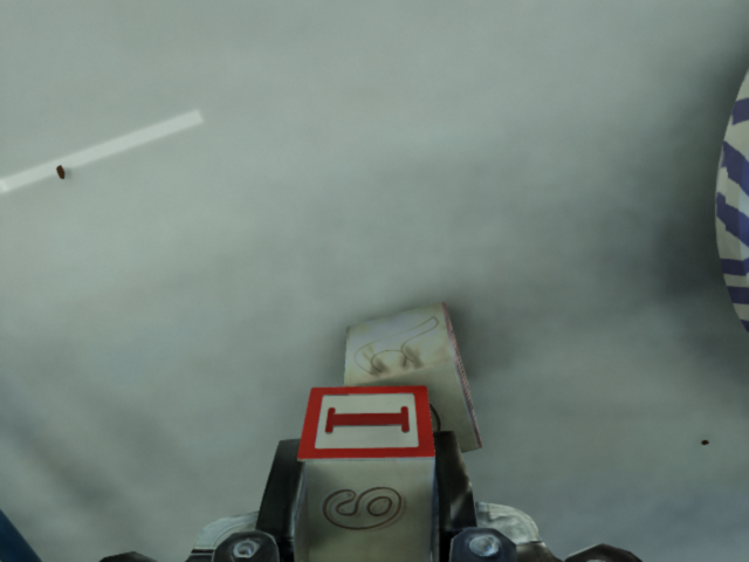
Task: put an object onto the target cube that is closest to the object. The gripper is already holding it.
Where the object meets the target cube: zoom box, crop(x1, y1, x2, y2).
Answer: crop(150, 192, 520, 562)
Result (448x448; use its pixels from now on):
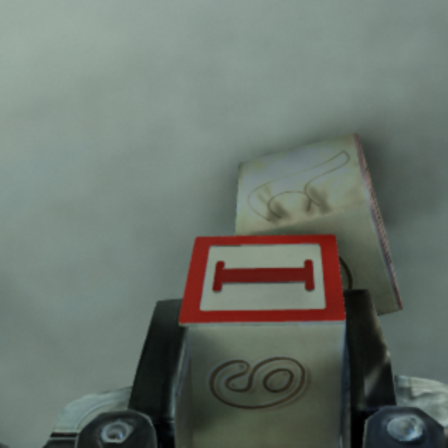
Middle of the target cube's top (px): [321, 275]
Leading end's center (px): [265, 295]
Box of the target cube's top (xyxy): [233, 201, 404, 342]
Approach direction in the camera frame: [-0.01, -0.44, 0.90]
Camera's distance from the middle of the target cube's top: 17.6 cm
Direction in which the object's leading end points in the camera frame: [0.00, -0.37, 0.93]
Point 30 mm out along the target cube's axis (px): [331, 379]
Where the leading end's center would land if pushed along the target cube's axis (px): [265, 288]
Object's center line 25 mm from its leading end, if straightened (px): [265, 382]

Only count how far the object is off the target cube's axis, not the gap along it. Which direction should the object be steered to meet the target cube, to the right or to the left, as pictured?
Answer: It should be steered to the right.

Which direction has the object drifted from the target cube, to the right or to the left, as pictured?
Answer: It has drifted to the left.

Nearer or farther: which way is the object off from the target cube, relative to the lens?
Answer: Farther

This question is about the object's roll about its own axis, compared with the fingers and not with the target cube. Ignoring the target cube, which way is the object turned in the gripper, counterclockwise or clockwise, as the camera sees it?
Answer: It's turned clockwise in the gripper.

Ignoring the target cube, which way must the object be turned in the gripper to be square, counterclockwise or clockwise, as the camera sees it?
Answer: It must be turned counterclockwise in the gripper.

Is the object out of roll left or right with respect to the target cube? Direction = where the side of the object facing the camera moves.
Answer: Right

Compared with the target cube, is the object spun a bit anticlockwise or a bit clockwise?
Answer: clockwise

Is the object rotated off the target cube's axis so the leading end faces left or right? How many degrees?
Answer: 0 degrees

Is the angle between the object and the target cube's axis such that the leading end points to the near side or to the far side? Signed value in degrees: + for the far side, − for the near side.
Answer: +5

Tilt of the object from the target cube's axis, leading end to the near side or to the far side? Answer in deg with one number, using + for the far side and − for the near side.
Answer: +5
